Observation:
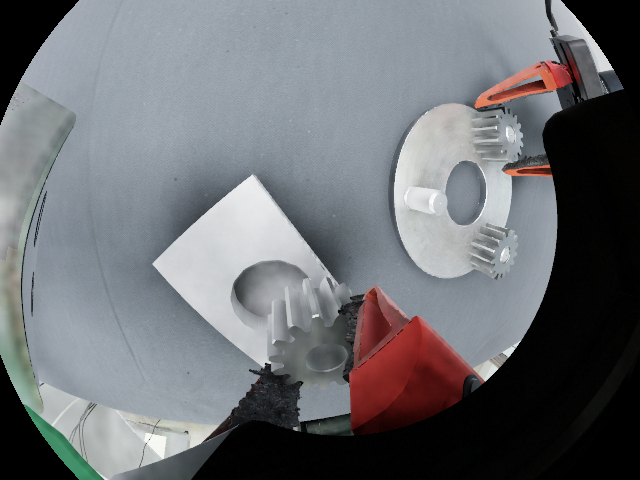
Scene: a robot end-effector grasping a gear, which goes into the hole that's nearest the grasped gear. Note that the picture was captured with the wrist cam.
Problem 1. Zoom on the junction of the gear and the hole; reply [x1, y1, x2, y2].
[160, 150, 410, 400]
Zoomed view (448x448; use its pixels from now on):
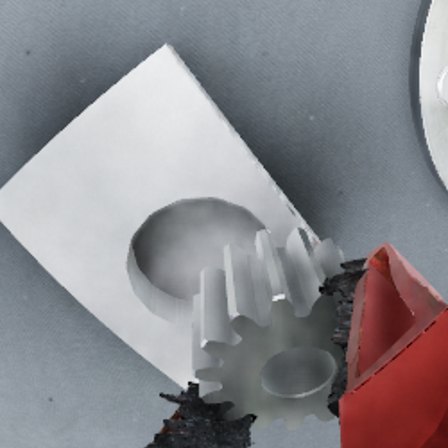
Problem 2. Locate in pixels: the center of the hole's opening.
[202, 268]
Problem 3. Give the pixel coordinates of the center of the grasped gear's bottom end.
[278, 300]
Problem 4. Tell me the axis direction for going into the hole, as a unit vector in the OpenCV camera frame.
[-0.23, -0.27, 0.94]
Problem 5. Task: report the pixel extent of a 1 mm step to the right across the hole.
3.5
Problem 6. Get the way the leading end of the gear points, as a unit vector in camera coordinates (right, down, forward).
[-0.17, -0.33, 0.93]
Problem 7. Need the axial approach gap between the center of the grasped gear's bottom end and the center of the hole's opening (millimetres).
19
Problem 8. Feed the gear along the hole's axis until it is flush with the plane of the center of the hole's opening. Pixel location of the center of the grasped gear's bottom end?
[264, 264]
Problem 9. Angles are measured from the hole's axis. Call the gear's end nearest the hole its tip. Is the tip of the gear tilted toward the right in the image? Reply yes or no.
yes
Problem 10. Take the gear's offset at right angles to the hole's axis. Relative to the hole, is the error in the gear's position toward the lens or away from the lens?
Away from the lens
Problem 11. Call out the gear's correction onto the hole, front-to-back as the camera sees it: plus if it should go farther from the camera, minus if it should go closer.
-3 mm
